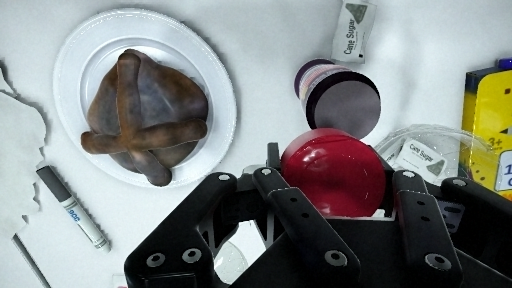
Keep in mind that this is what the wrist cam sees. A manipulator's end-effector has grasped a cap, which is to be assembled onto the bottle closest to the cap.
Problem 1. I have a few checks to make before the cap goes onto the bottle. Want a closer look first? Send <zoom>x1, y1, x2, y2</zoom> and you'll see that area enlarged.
<zoom>210, 30, 420, 240</zoom>
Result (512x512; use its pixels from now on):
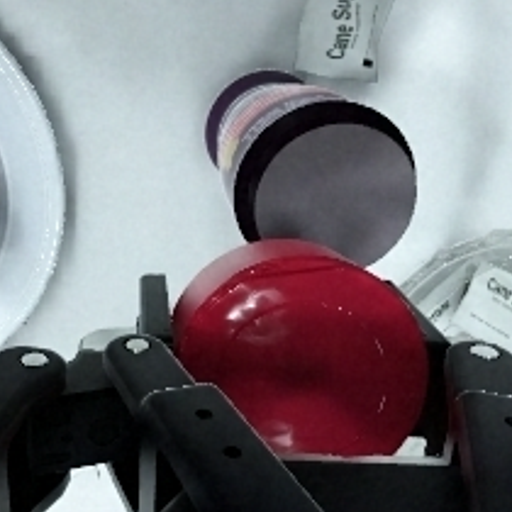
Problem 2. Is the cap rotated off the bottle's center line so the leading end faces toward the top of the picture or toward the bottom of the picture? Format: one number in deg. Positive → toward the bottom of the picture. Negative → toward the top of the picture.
11
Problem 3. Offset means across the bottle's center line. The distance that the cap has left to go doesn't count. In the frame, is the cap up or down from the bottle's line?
It's down from the line in the frame.
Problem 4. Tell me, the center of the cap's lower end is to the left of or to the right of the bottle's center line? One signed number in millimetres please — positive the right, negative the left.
-20.7
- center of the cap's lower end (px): (276, 348)
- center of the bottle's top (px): (334, 204)
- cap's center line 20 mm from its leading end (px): (298, 380)
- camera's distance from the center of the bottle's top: 18.4 cm
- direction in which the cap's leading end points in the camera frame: [0.03, -0.20, 0.98]
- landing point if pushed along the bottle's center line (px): (249, 280)
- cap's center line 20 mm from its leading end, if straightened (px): (296, 398)
